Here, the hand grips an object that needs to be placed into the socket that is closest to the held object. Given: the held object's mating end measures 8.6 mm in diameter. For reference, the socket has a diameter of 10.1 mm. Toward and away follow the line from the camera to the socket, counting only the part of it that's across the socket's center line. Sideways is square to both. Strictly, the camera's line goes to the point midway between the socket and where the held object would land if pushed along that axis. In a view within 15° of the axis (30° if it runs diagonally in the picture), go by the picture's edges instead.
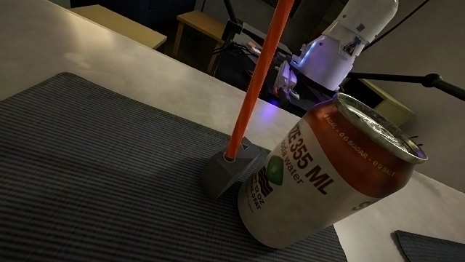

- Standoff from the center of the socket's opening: 2 mm
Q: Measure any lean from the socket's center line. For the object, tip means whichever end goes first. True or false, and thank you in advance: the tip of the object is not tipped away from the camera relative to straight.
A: True
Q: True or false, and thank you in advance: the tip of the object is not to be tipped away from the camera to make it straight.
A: False
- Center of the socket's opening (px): (229, 157)
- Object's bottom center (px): (230, 155)
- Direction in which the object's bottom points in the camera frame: [-0.30, 0.87, 0.38]
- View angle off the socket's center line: 46.5°
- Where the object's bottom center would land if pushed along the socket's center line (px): (229, 157)
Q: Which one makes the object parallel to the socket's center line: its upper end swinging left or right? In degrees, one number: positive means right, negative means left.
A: 12.2
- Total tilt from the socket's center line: 17.0°
